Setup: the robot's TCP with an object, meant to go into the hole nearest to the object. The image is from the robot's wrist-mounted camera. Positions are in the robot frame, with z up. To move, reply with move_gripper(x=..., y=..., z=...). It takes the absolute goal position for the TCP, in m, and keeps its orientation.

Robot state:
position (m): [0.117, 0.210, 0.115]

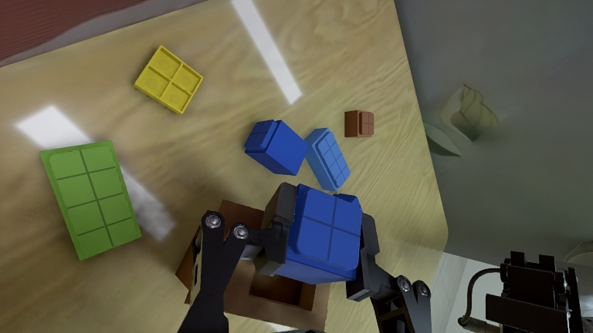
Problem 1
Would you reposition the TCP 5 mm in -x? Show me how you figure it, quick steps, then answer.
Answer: Now at [0.117, 0.210, 0.115]
Move by [-0.005, 0.000, 0.000]
x: 0.117 - 0.005 = 0.112
y: 0.210 + 0.000 = 0.210
z: 0.115 + 0.000 = 0.115
=> move_gripper(x=0.112, y=0.210, z=0.115)
